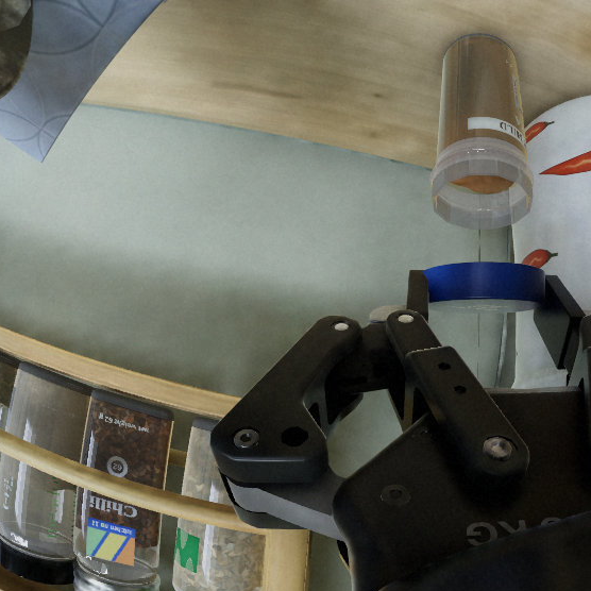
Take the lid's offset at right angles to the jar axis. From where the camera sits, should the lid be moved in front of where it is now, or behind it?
in front

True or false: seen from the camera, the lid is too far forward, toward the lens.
False

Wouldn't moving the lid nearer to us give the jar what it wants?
Yes

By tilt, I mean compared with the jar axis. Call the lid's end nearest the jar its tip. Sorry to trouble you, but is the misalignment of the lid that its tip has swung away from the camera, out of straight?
No
